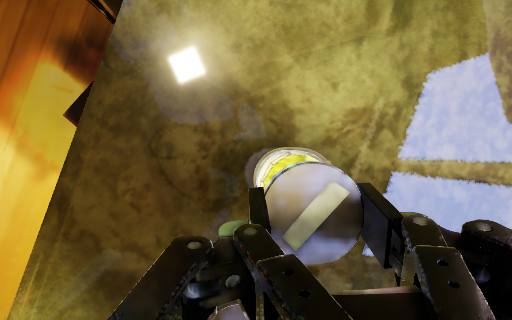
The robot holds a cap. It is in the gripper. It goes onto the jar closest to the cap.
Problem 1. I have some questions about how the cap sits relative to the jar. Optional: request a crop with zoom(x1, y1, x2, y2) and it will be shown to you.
zoom(190, 100, 400, 310)
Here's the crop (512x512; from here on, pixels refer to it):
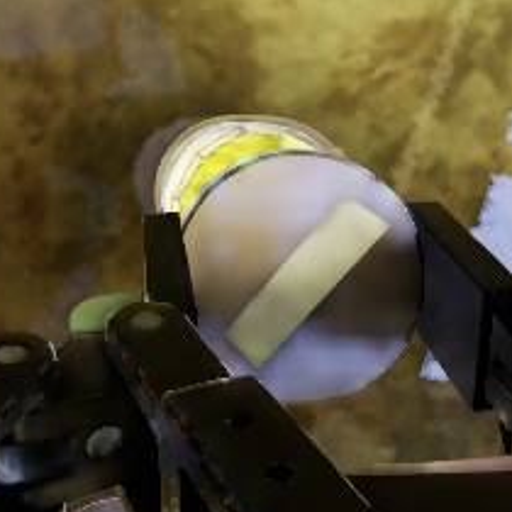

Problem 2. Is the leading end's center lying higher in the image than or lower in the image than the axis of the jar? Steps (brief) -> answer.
Leading end at (290, 267), jar at (273, 224)
Gap along the axis ≈ 3.9 mm
Pushed straight on, it lands at (286, 264)
Its miss has a component of 40.1 px down in the image
Scale that way ≈ 5.15 px/mm
Offset = 40.1 / 5.15 = 7.8 mm
So: Lower
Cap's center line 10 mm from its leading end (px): (299, 275)
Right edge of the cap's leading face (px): (410, 267)
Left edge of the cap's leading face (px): (169, 268)
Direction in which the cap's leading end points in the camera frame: [-0.01, 0.01, 1.00]
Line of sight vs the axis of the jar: 13°
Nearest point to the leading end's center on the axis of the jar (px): (277, 226)
